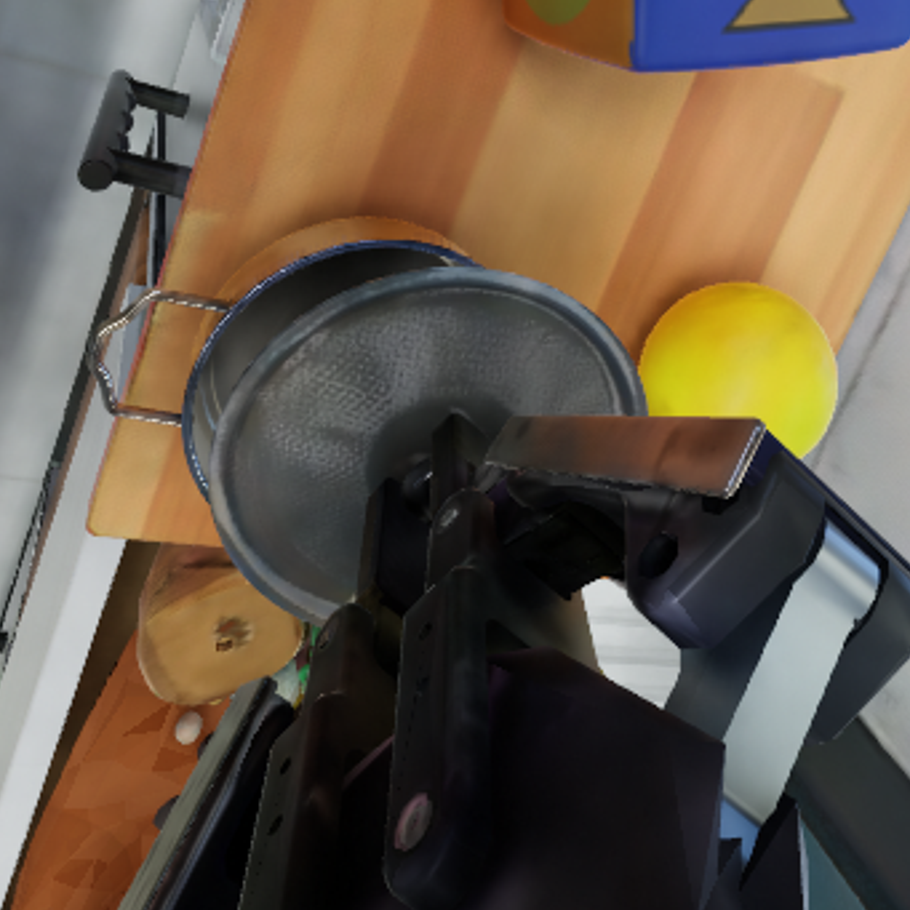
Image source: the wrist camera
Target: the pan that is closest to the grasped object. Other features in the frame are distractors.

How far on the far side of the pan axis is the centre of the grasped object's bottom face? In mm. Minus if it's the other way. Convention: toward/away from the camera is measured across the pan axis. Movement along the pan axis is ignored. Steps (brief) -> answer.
Leading end at (438, 462), pan at (372, 407)
Gap along the axis ≈ 46.4 mm
Pushed straight on, it lands at (391, 363)
Its miss has a component of 32.6 px closer to the camera
Scale that way ≈ 3.09 px/mm
Offset = 32.6 / 3.09 = 10.6 mm
Final answer: -10.6
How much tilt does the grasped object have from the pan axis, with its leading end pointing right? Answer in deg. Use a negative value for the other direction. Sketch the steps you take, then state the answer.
Leading end at (438, 462)
10 mm back along its center line: (444, 492)
If it were straight, that would be at (451, 490)
The difference has a component of 6.6 px left
At about 4.74 px/mm, that's 6.6 / 4.74 = 1.4 mm
Its tail end leans asin(1.4 / 10) = 8° that way, so its leading end points right
Final answer: +8
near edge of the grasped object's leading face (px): (362, 280)
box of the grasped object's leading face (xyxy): [210, 264, 645, 632]
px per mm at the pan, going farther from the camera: 3.0
